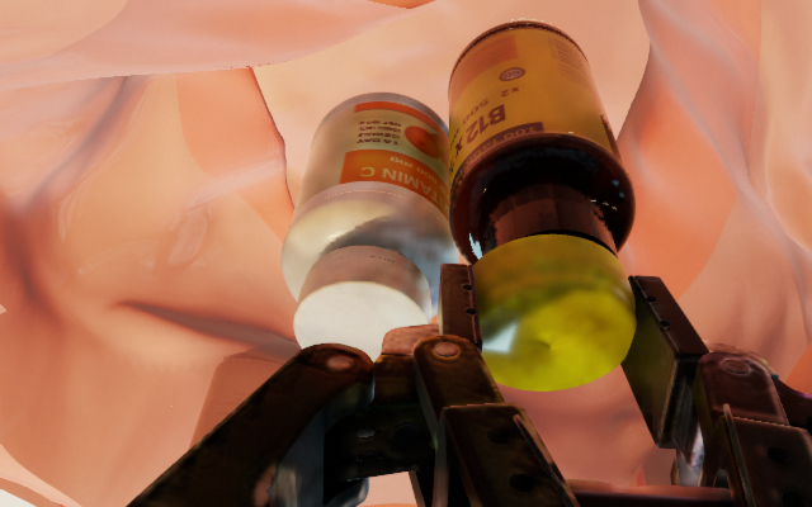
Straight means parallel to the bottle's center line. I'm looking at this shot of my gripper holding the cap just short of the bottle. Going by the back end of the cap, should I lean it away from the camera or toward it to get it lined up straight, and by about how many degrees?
Toward the camera, 4°
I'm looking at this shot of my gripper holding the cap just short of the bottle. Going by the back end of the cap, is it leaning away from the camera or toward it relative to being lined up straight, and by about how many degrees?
Away from the camera, 4°
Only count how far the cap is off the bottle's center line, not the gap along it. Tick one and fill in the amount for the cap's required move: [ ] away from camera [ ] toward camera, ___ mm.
Toward camera, 1 mm
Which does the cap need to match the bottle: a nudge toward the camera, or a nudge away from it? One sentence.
It needs a nudge toward the camera.
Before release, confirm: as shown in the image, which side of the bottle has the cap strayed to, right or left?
Left
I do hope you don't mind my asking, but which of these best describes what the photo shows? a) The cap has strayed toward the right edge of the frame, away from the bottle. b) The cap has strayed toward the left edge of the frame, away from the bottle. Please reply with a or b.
b
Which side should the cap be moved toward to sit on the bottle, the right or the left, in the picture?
right
